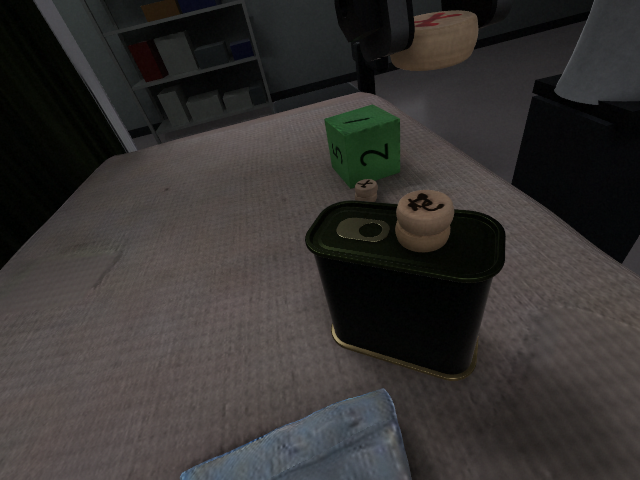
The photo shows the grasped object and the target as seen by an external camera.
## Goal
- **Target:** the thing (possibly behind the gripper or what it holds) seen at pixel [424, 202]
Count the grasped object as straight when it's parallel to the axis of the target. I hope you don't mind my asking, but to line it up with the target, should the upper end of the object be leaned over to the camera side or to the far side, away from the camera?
Far side
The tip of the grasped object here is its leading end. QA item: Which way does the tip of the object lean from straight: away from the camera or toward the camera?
The tip leans 4° away from the camera.
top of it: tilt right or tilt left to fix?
left
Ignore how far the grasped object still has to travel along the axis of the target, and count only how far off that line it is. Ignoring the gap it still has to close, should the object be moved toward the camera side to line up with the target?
No
